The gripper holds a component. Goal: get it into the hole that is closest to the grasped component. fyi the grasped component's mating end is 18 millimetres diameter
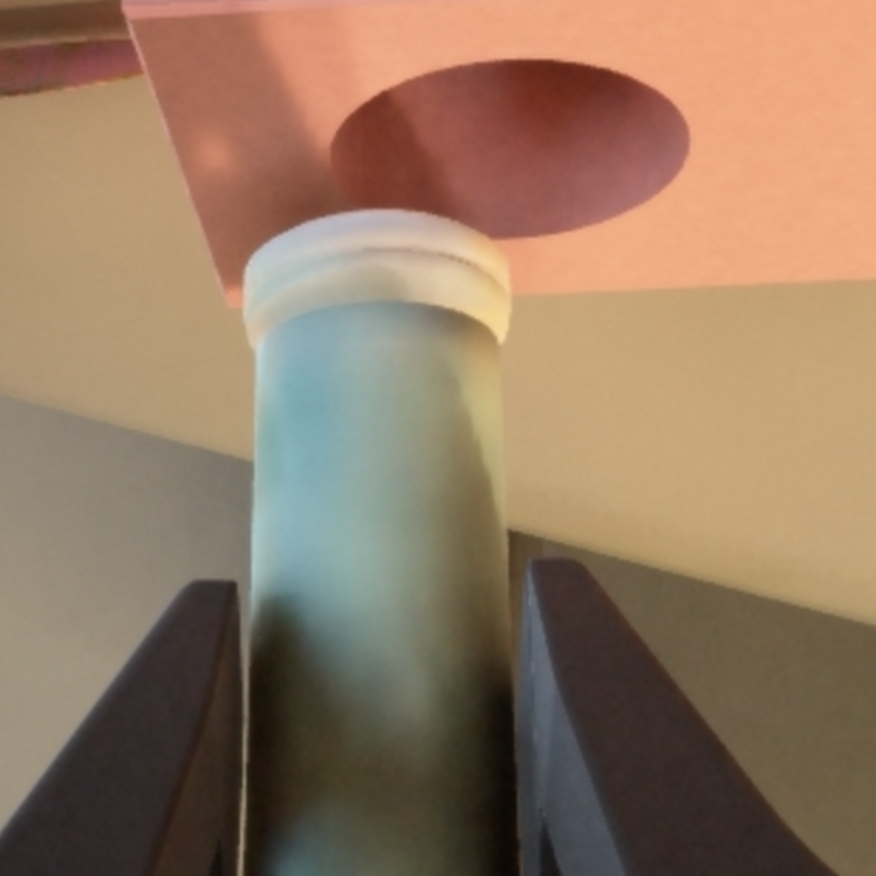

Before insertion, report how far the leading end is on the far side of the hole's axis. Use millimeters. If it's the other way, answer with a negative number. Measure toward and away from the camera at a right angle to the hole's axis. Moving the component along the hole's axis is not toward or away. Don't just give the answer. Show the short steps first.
Leading end at (376, 262), hole at (508, 157)
Gap along the axis ≈ 2.8 mm
Pushed straight in, it lands at (375, 227)
Its miss has a component of 65.4 px farther from the camera
Scale that way ≈ 7.18 px/mm
Offset = 65.4 / 7.18 = 9.1 mm
So: 9.1

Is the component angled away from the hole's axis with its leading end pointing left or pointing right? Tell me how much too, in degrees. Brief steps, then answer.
Leading end at (376, 262)
30 mm back along its center line: (379, 704)
If it were straight, that would be at (383, 703)
The difference has a component of 4.2 px left
At about 16.41 px/mm, that's 4.2 / 16.41 = 0.3 mm
Its back end leans asin(0.3 / 30) = 1° that way, so its leading end points right
So: right, 1°

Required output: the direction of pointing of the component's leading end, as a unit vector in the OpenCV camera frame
[0.00, -0.88, 0.47]
